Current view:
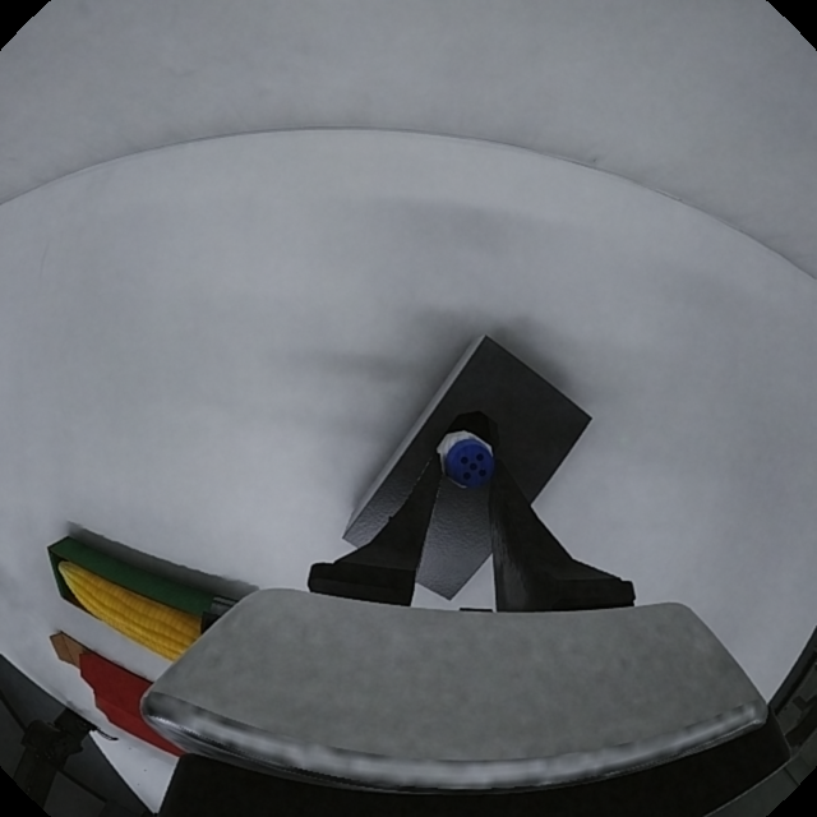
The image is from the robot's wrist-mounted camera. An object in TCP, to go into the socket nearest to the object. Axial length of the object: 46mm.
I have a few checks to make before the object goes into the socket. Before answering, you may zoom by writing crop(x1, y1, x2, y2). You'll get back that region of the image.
crop(380, 380, 520, 520)
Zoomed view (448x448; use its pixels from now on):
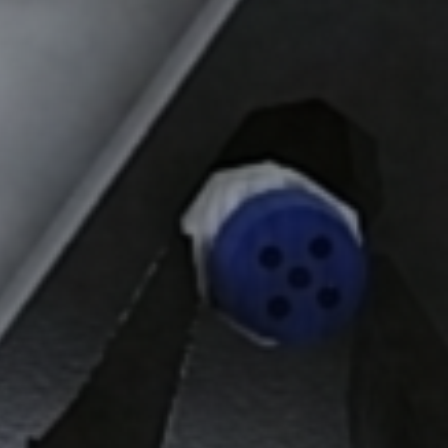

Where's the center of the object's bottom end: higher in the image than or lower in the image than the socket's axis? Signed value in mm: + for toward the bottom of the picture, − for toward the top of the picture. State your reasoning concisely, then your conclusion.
Leading end at [253, 233], socket at [297, 187]
Gap along the axis ≈ 1.6 mm
Pushed straight in, it lands at [251, 231]
Its miss has a component of 43.8 px toward the bottom of the picture
Scale that way ≈ 6.02 px/mm
Offset = 43.8 / 6.02 = 7.3 mm
Answer: 7.3

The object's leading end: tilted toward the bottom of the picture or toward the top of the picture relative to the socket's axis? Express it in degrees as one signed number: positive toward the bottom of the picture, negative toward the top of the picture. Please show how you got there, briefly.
Leading end at [253, 233]
30 mm back along its center line: [280, 259]
If it were straight, that would be at [279, 285]
The difference has a component of 25.4 px toward the top of the picture
At about 7.03 px/mm, that's 25.4 / 7.03 = 3.6 mm
Its rear end leans asin(3.6 / 30) = 7° that way, so its leading end points toward the bottom of the picture
Answer: 7
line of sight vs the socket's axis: 15 degrees
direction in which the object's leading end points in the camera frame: [0.01, 0.00, 1.00]
